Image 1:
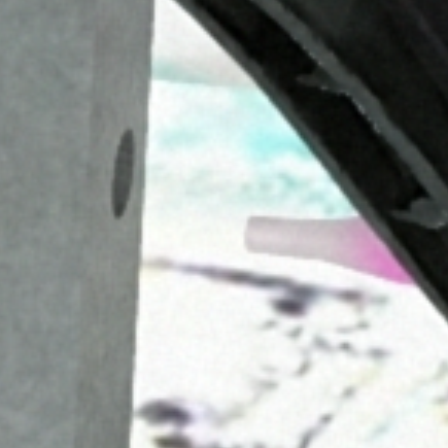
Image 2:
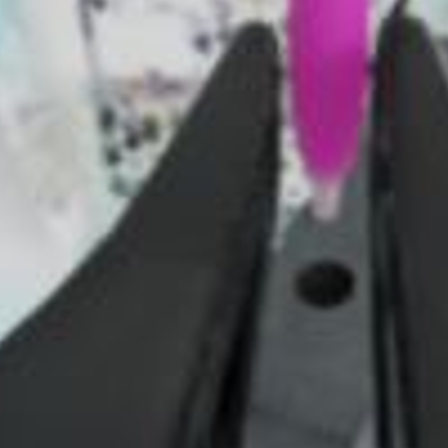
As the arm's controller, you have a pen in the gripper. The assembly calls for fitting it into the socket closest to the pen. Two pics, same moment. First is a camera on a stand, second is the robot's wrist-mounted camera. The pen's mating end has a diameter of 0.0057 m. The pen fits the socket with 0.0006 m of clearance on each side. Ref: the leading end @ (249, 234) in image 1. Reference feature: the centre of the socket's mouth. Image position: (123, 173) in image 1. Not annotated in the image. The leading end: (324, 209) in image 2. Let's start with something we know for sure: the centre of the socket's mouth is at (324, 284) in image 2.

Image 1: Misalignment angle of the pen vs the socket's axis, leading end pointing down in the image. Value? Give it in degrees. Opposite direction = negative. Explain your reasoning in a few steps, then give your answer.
Leading end at (249, 234)
10 mm back along its center line: (376, 244)
If it were straight, that would be at (378, 250)
The difference has a component of 5.6 px up in the image
At about 13.24 px/mm, that's 5.6 / 13.24 = 0.4 mm
Its tail end leans asin(0.4 / 10) = 2° that way, so its leading end points down in the image
Answer: 2
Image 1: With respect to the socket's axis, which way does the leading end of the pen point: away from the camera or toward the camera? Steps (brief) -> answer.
If it were straight, the pen would be seen about 79° from end-on
It's seen about 73° from end-on
Its tail end leans 79 - 73 = 6° toward the camera, so its leading end points away from the camera
Answer: Away
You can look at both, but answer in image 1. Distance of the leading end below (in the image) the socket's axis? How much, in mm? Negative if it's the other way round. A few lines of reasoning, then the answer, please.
Leading end at (249, 234), socket at (123, 173)
Gap along the axis ≈ 9.7 mm
Pushed straight in, it lands at (125, 218)
Its miss has a component of 43.8 px down in the image
Scale that way ≈ 13.18 px/mm
Offset = 43.8 / 13.18 = 3.3 mm
Answer: 3.3
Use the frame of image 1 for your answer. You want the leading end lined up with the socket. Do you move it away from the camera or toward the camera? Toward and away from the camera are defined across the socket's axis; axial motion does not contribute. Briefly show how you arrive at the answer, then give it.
Image 1: leading end at (249, 234), socket at (123, 173)
Image 2: leading end at (324, 209), socket at (324, 284)
Let g be the gap along the axis, d the offset away from image 1's camera, and s the offset downward in image 1
s ≈ 3.3 mm
In image 1 it looks 10.1 mm out along the axis: 0.98 g + 0.21 d = 10.1
In image 2 it looks 0.7 mm across the axis (right is positive): -0.66 d + 0.75 s = 0.7
Solving: g = 9.7 mm, d = 2.7 mm
Answer: Toward
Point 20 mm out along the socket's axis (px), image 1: (382, 206)
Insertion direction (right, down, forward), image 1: [-0.99, -0.12, 0.11]
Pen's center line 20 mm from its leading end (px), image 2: (326, 110)
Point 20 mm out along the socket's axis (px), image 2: (316, 184)
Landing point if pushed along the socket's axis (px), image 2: (328, 255)
